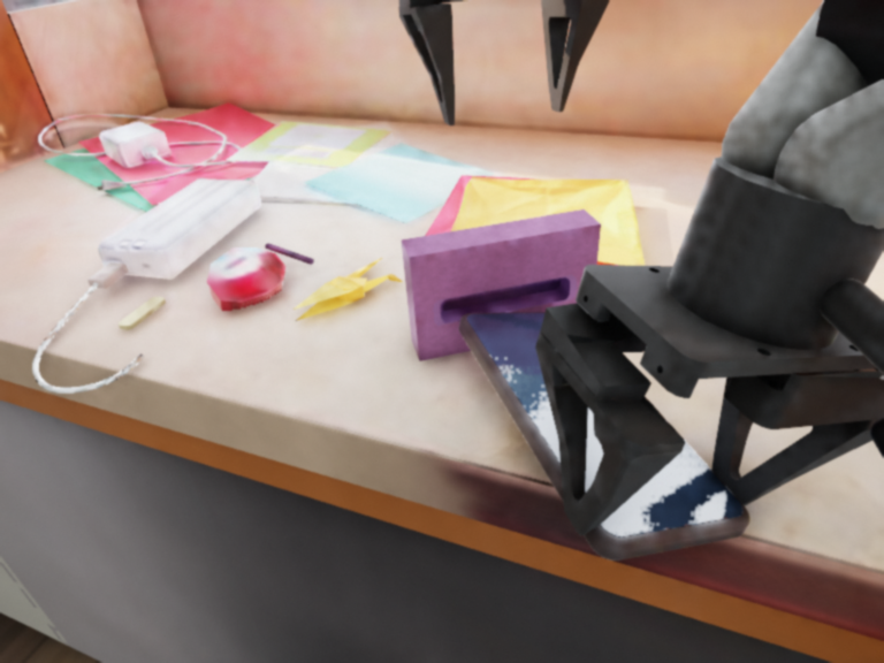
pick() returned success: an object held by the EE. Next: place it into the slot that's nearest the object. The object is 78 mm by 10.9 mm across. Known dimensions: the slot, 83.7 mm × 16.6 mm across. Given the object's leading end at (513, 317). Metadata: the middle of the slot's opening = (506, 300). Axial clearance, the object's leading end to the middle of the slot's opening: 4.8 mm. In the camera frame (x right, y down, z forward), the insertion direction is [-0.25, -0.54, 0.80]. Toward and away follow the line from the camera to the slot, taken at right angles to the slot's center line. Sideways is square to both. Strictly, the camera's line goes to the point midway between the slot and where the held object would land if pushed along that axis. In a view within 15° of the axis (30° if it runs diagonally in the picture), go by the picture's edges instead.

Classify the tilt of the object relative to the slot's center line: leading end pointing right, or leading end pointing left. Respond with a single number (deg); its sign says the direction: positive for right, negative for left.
-3

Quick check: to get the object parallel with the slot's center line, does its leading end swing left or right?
right

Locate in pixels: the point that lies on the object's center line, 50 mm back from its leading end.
(549, 365)

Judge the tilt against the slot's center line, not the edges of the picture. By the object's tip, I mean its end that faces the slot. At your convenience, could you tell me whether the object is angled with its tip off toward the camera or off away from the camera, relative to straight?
Toward

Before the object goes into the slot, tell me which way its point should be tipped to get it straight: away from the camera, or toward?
Away

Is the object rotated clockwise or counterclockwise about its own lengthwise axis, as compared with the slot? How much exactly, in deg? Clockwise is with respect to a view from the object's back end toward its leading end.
clockwise, 14°

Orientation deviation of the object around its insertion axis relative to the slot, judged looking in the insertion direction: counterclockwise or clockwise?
clockwise

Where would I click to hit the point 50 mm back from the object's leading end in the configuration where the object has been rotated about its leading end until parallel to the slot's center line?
(544, 365)

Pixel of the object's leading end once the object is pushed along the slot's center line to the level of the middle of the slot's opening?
(510, 313)

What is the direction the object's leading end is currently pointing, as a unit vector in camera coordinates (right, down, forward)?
[-0.32, -0.55, 0.77]

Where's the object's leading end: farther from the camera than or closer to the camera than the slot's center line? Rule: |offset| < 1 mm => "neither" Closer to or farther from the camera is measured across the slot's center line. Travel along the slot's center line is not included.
farther

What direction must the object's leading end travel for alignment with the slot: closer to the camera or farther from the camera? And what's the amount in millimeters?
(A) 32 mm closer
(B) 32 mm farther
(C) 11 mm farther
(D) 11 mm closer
D

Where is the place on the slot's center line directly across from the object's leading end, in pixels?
(509, 304)

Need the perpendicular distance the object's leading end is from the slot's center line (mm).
11 mm
